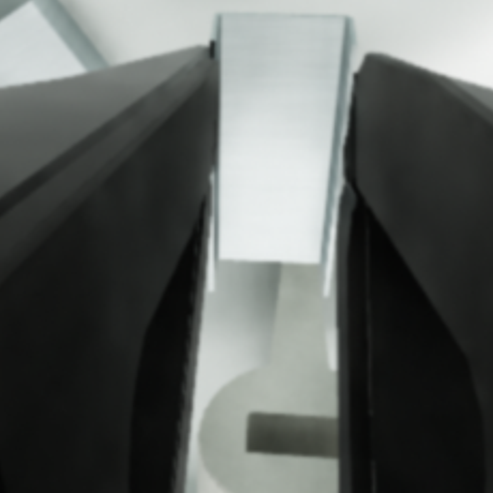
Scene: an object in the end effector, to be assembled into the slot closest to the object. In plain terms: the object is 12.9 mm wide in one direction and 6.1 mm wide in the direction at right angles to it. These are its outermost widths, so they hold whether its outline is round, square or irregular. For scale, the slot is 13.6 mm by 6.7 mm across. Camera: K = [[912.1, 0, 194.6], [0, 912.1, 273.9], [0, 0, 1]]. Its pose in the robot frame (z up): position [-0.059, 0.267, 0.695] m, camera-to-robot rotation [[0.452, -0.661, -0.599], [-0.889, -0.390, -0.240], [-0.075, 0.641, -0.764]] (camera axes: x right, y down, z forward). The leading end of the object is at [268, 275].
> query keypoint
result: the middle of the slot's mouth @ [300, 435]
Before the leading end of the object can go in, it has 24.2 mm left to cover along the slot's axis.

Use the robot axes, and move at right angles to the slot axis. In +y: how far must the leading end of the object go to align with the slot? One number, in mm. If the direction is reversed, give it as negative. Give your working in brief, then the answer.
Move right ≈ 5.5 mm, along [0.45, -0.89, 0.07]
Move away from the camera ≈ -1.7 mm, along [0.03, -0.06, -1.00]
y: 5.5 × -0.89 + -1.7 × -0.06 = -4.8 mm
Answer: -4.8
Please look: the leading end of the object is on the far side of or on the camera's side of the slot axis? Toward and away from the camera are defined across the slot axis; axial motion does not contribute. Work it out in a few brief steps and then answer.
Leading end at [268, 275], slot at [300, 435]
Gap along the axis ≈ 24.2 mm
Pushed straight in, it lands at [257, 419]
Its miss has a component of 10.4 px away from the camera
Scale that way ≈ 6.01 px/mm
Offset = 10.4 / 6.01 = 1.7 mm
Answer: Far side
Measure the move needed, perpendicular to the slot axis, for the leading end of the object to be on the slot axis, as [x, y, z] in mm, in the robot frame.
[2.4, -4.8, 2.1]
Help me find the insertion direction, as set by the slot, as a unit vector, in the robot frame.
[-0.89, -0.45, 0.00]
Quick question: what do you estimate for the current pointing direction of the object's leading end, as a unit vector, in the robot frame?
[-0.89, -0.46, 0.00]
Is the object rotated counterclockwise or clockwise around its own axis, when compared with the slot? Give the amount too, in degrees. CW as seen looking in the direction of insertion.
0°
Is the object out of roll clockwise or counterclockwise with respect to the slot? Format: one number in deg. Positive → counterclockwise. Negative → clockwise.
0
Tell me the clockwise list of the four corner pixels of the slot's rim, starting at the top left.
[247, 411], [352, 418], [355, 460], [245, 452]
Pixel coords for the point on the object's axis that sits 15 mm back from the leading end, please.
[275, 161]
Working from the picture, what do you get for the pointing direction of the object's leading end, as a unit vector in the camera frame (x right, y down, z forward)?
[0.01, 0.77, 0.64]
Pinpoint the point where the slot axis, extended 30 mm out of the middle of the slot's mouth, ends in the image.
[323, 249]
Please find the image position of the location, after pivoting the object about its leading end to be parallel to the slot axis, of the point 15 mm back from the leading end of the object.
[277, 162]
